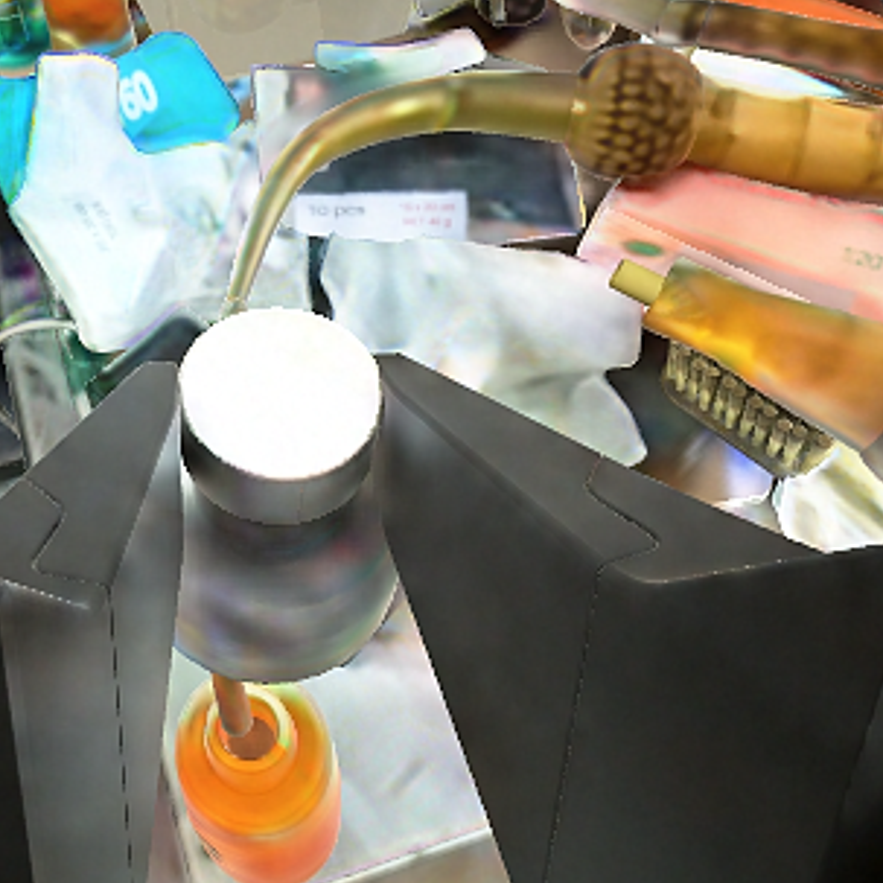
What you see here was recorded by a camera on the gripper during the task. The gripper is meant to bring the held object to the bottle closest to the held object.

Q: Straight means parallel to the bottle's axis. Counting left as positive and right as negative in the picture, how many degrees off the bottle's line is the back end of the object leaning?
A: -6°
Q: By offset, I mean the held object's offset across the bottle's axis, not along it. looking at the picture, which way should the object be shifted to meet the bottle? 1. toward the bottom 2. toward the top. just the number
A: 2
